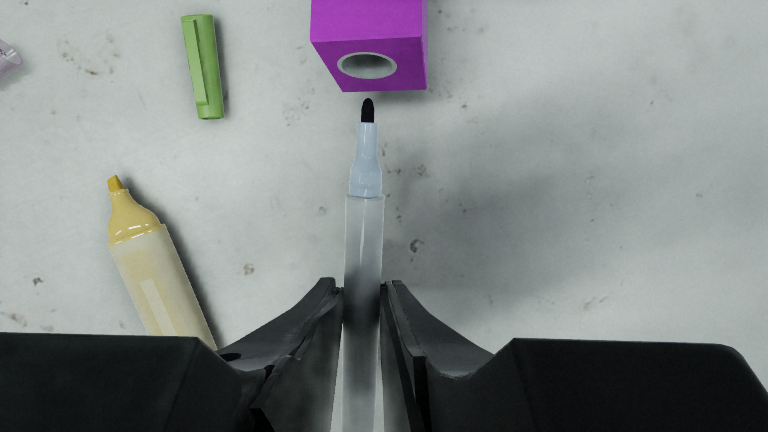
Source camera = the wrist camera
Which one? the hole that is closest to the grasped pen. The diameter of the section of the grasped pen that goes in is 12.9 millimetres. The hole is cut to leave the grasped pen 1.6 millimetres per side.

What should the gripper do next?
Tilt the grasped pen's rear end 18° toward the viewer, pivoting on its leading end. Move the grasped pen 2.3 mm toward the viewer. Then guide it straight in.
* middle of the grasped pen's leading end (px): [368, 98]
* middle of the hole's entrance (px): [367, 66]
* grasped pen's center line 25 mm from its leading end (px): [365, 176]
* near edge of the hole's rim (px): [367, 54]
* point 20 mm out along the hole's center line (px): [365, 129]
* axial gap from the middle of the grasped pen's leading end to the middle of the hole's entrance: 9.2 mm
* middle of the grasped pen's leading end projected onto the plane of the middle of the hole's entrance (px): [369, 69]
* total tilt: 18°
